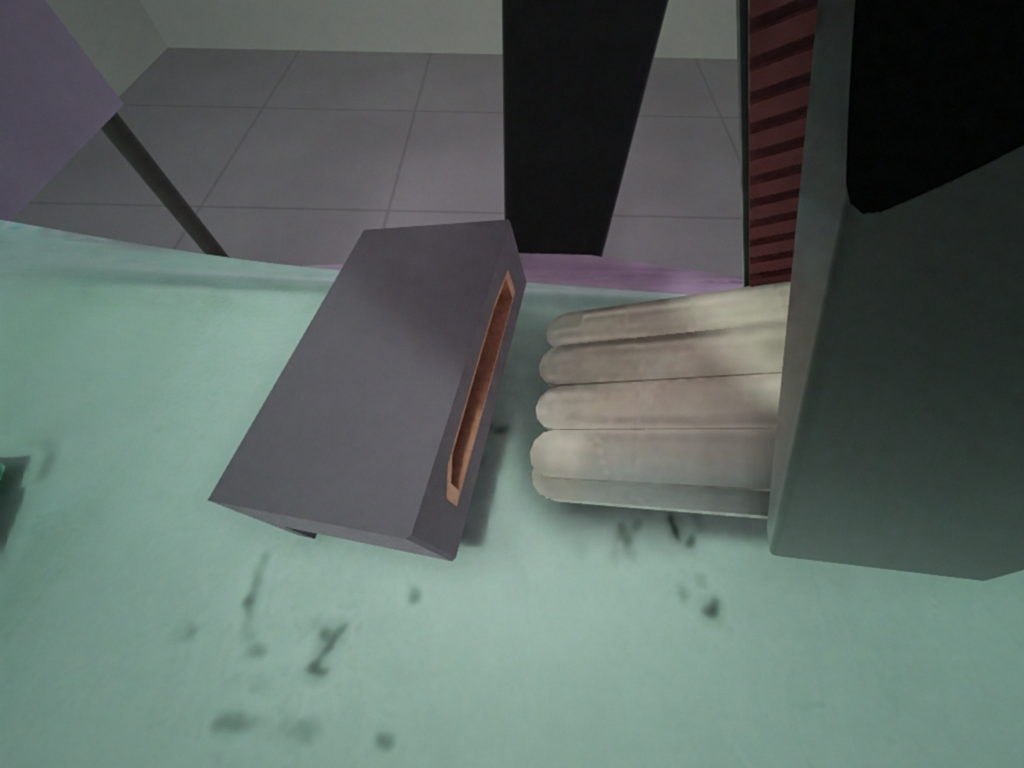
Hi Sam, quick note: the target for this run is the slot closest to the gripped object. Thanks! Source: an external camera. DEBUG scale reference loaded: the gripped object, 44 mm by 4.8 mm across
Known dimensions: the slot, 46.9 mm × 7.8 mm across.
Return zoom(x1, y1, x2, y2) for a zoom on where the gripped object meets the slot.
zoom(310, 220, 790, 700)
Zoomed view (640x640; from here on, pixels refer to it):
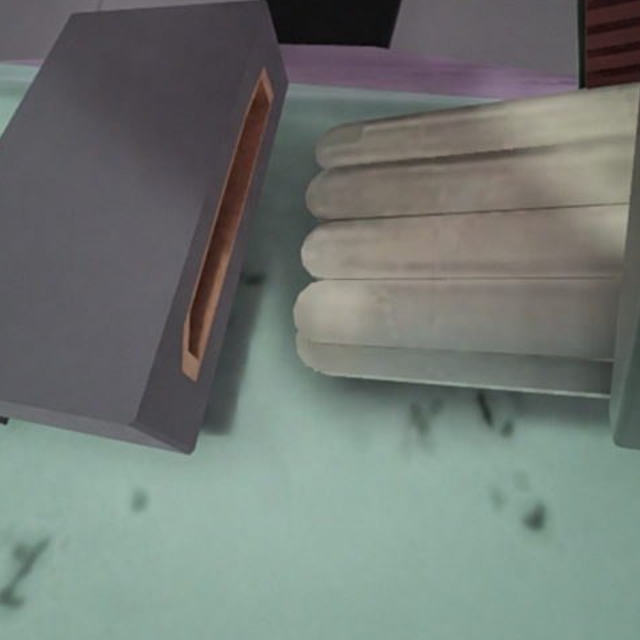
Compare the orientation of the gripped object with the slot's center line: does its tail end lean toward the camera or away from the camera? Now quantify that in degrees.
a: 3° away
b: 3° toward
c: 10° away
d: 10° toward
d
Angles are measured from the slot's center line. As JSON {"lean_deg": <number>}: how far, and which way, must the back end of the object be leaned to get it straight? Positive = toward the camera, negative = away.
{"lean_deg": -10}
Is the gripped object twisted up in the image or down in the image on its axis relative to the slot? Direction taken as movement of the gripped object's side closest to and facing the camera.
down
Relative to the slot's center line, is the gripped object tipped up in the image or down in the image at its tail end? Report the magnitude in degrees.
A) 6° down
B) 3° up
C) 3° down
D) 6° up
D
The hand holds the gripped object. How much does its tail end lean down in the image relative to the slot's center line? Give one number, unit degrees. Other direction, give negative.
-6
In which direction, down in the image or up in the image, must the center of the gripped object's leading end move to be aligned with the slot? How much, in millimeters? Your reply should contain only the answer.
5.1 mm up
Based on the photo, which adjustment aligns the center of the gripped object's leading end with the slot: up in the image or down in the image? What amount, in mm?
5.1 mm up
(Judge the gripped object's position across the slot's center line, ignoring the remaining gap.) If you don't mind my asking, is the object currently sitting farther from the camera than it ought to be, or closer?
farther
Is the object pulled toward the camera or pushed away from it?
pushed
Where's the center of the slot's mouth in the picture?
(232, 202)
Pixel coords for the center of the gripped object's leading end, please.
(305, 238)
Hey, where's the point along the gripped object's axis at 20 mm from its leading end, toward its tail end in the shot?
(423, 233)
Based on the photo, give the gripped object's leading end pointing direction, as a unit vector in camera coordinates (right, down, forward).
[-0.89, 0.06, 0.46]
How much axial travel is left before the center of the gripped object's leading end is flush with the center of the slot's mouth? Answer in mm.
8.1 mm
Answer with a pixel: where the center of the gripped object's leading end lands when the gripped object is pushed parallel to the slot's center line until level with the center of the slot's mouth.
(261, 235)
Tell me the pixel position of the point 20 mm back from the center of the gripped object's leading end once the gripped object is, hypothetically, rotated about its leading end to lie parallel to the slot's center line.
(426, 246)
